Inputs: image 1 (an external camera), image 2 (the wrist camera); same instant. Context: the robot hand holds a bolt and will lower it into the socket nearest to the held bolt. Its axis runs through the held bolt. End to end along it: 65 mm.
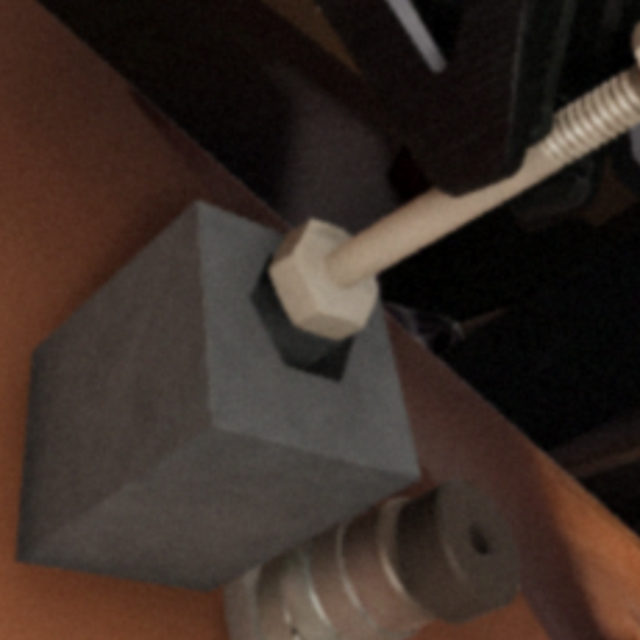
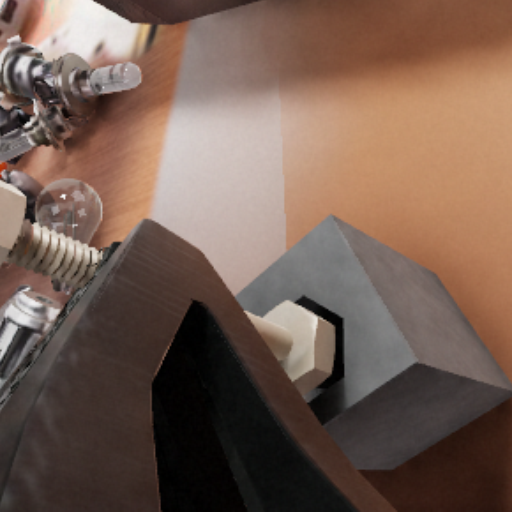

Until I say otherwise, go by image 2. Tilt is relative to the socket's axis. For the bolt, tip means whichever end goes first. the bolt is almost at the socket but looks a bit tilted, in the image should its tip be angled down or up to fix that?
its tip should be angled up.

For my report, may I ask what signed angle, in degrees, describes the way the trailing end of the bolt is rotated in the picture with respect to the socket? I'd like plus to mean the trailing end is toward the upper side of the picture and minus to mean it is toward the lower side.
+5°

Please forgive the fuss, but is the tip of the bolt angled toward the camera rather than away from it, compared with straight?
Yes

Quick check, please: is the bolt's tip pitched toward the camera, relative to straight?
Yes

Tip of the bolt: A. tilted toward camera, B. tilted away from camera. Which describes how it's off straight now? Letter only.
A

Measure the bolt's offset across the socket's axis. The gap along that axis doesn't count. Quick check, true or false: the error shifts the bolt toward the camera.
True

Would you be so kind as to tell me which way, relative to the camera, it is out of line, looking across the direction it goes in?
Toward the camera

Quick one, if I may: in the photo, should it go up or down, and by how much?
Up, 0.8 mm

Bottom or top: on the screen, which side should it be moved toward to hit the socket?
top

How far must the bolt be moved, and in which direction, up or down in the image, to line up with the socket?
0.8 mm up
